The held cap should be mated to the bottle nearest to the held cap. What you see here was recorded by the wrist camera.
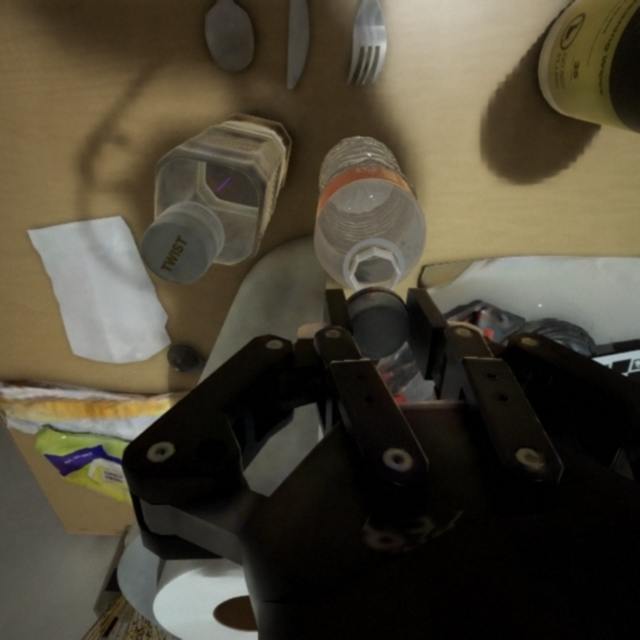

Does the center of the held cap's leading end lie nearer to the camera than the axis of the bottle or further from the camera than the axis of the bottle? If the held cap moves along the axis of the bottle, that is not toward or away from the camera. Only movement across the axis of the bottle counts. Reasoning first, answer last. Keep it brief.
Leading end at (373, 319), bottle at (375, 276)
Gap along the axis ≈ 34.9 mm
Pushed straight on, it lands at (367, 281)
Its miss has a component of 3.9 px further from the camera
Scale that way ≈ 1.82 px/mm
Offset = 3.9 / 1.82 = 2.1 mm
So: further
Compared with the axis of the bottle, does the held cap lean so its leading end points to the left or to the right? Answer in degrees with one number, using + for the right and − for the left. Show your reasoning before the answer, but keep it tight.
Leading end at (373, 319)
10 mm back along its center line: (377, 331)
If it were straight, that would be at (375, 333)
The difference has a component of 2.5 px to the right
At about 2.52 px/mm, that's 2.5 / 2.52 = 1.0 mm
Its tail end leans asin(1.0 / 10) = 6° that way, so its leading end points to the left
So: -6
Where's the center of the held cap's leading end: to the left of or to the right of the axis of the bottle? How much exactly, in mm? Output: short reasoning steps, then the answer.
Leading end at (373, 319), bottle at (375, 276)
Gap along the axis ≈ 34.9 mm
Pushed straight on, it lands at (367, 281)
Its miss has a component of 8.2 px to the left
Scale that way ≈ 2.06 px/mm
Offset = 8.2 / 2.06 = 4.0 mm
So: left, 4.0 mm
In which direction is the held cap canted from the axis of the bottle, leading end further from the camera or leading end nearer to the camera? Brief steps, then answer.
Leading end at (373, 319)
10 mm back along its center line: (377, 331)
If it were straight, that would be at (375, 333)
The difference has a component of 1.4 px nearer to the camera
At about 2.06 px/mm, that's 1.4 / 2.06 = 0.7 mm
Its tail end leans asin(0.7 / 10) = 4° that way, so its leading end points further from the camera
So: further
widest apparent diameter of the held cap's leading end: 71 px
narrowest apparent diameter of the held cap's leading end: 62 px
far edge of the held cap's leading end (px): (378, 349)
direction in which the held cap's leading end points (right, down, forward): [-0.05, -0.46, 0.88]
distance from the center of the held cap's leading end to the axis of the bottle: 4.5 mm
